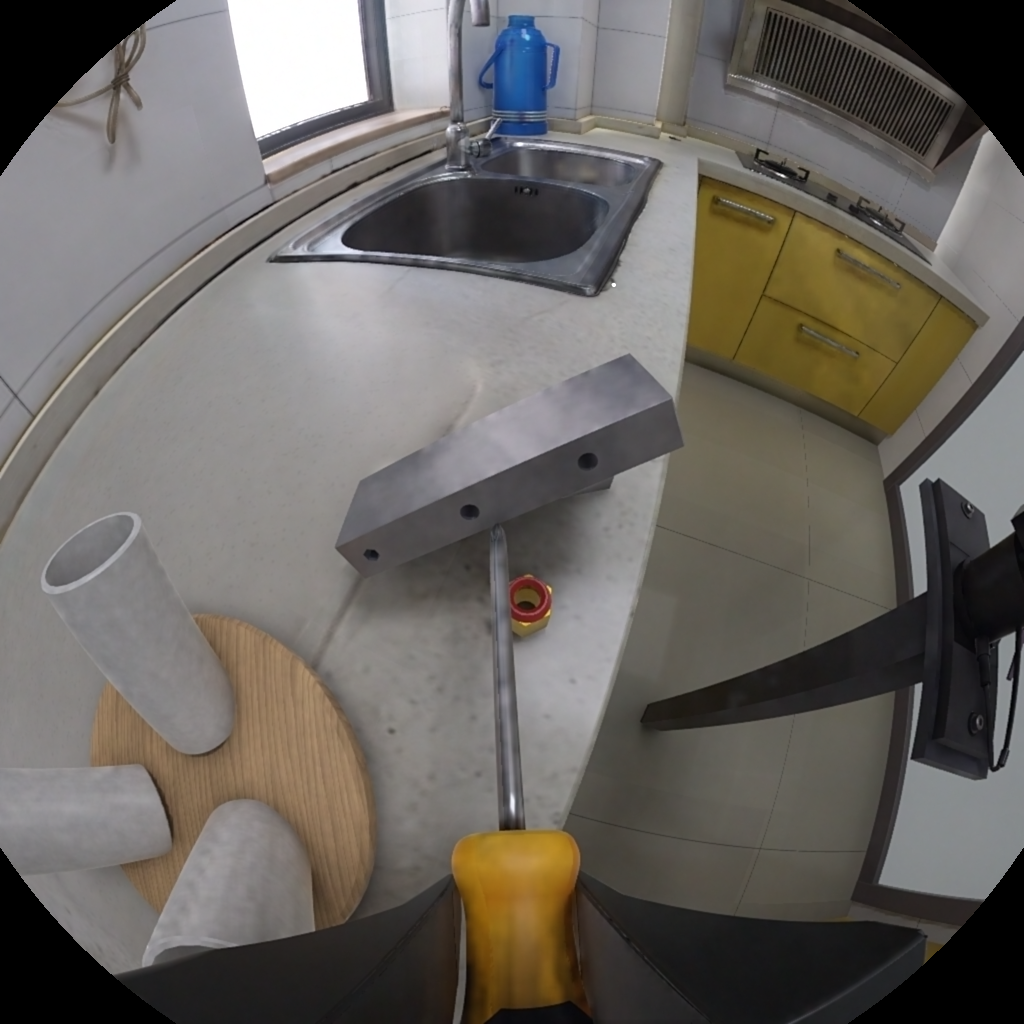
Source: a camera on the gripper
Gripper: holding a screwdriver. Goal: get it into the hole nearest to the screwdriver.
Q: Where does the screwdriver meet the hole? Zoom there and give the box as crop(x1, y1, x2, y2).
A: crop(440, 460, 550, 570)
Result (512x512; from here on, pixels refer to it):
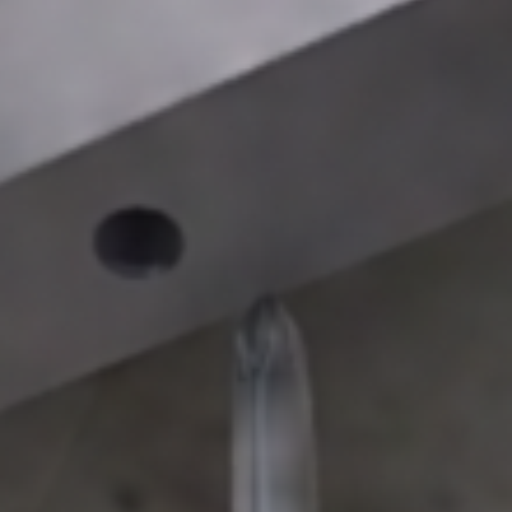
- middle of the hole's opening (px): [138, 243]
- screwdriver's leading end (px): [267, 295]
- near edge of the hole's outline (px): [137, 206]
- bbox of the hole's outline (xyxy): [92, 206, 184, 279]
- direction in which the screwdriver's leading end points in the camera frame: [-0.05, -0.63, 0.78]
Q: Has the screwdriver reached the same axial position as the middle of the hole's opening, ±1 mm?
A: yes
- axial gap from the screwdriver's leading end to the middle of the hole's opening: 0 mm
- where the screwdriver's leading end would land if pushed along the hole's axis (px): [267, 291]
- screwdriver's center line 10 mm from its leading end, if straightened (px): [271, 383]
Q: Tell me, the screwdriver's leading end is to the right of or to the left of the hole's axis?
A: right
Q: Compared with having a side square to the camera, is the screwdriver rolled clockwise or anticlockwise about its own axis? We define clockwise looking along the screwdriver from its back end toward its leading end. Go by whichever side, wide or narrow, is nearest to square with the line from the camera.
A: anticlockwise
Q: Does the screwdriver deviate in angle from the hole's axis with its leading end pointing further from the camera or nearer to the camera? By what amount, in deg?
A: 0°
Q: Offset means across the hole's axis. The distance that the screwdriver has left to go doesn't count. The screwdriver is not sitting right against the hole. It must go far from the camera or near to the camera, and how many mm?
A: Near to the camera, by 5 mm.
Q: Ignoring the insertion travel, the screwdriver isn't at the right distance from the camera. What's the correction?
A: Bring it closer to the camera.
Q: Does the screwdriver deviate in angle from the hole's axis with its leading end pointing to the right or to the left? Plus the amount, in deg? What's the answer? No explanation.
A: 0°
